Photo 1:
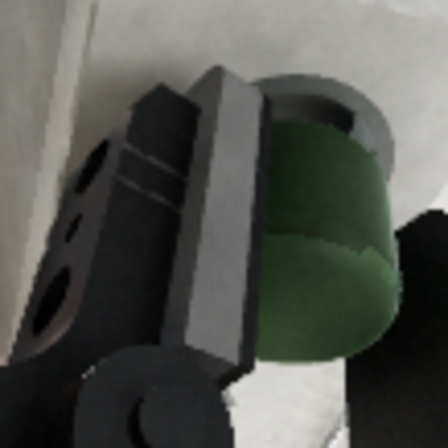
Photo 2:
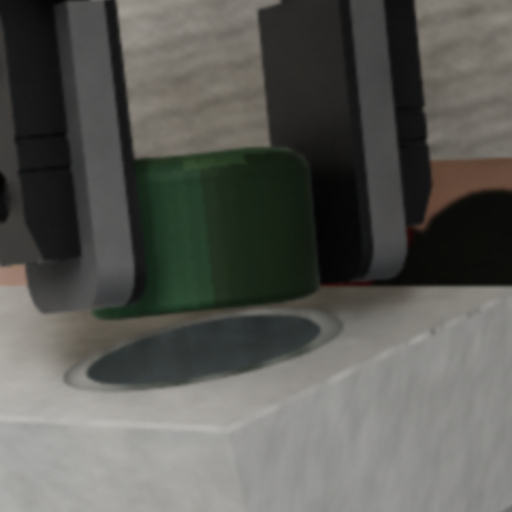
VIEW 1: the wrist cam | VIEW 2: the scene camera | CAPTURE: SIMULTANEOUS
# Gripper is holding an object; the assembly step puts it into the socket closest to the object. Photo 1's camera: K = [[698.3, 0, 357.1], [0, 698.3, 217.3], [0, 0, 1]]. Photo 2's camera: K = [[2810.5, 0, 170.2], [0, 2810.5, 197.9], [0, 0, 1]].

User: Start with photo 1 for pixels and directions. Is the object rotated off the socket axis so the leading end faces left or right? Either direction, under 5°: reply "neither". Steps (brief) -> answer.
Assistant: Leading end at (283, 195)
20 mm back along its center line: (281, 316)
If it were straight, that would be at (315, 313)
The difference has a component of 34.1 px left
At about 8.19 px/mm, that's 34.1 / 8.19 = 4.2 mm
Its back end leans asin(4.2 / 20) = 12° that way, so its leading end points right
Answer: right

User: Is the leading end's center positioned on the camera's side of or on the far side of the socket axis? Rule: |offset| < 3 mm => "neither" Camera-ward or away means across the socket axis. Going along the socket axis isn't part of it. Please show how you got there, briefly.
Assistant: Photo 1: leading end at (283, 195), socket at (278, 177)
Photo 2: leading end at (208, 309), socket at (204, 348)
Let g be the gap along the axis, d the offset away from photo 1's camera, and s the offset to the right in photo 1
s ≈ 0.1 mm
In photo 1 it looks 2.7 mm out along the axis: 0.73 g + 0.68 d = 2.7
In photo 2 it looks 1.5 mm across the axis (right is positive): -0.97 d - 0.26 s = 1.5
Solving: g = 5.2 mm, d = -1.6 mm
Answer: neither

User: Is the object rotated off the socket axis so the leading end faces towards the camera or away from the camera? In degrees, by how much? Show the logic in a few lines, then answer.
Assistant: If it were straight, the object would be seen about 49° from end-on
It's seen about 47° from end-on
Its back end leans 49 - 47 = 2° towards the camera, so its leading end points away from the camera
Answer: away, 2°
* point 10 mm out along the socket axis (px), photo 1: (292, 229)
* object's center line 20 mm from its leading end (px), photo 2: (192, 155)
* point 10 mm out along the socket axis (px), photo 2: (189, 274)
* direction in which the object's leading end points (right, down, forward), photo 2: [0.10, 0.99, -0.02]
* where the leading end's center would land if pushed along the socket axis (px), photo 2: (216, 346)
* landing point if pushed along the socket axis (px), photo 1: (276, 170)
